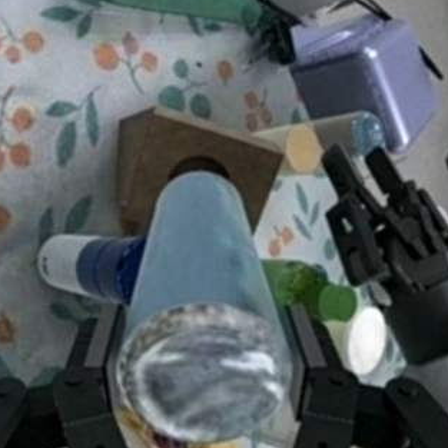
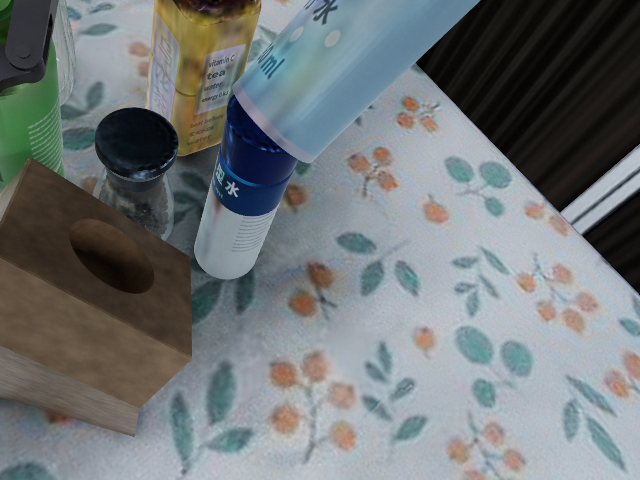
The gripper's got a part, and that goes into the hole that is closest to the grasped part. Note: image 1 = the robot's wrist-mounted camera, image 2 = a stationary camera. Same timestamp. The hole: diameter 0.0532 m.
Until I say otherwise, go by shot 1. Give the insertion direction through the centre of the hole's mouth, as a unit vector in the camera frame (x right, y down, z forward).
[-0.13, -0.41, 0.90]
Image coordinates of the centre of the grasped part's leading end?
(199, 213)
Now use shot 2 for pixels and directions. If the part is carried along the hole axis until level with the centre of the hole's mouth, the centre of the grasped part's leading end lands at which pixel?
(121, 283)
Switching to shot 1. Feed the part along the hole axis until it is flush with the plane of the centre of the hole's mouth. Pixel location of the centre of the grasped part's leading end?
(197, 162)
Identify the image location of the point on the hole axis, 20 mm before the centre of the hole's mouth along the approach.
(198, 194)
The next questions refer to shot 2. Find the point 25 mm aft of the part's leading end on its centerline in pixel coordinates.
(310, 85)
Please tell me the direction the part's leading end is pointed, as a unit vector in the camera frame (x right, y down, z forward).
[-0.70, 0.65, 0.29]
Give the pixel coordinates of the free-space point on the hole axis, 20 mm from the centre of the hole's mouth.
(136, 231)
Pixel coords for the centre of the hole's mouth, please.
(113, 255)
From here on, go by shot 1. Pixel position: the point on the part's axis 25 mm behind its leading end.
(200, 230)
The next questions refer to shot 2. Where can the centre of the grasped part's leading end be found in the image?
(273, 123)
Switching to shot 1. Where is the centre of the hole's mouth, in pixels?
(198, 186)
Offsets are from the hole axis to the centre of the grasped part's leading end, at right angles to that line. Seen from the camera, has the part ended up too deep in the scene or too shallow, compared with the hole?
Too shallow
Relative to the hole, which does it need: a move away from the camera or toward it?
away
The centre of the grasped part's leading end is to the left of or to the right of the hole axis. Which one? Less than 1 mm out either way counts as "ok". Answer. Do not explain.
ok
